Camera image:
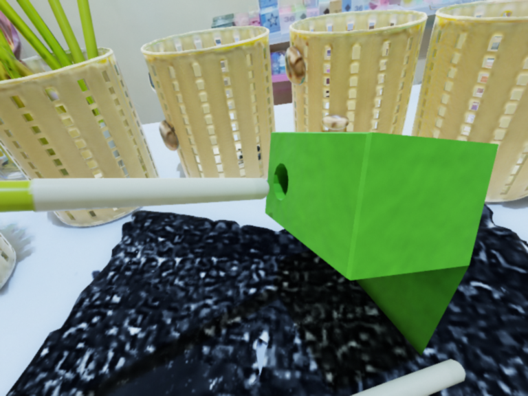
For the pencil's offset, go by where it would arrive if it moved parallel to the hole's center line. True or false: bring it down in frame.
False
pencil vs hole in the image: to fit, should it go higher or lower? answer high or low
high
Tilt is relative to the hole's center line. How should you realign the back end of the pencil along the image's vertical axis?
Tilt it up
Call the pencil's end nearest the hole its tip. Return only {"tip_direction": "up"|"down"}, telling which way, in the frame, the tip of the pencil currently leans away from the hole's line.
{"tip_direction": "up"}
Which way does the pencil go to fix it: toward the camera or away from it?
Toward the camera, 2.9 mm.
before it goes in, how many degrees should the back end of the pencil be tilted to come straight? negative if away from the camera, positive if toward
-13°
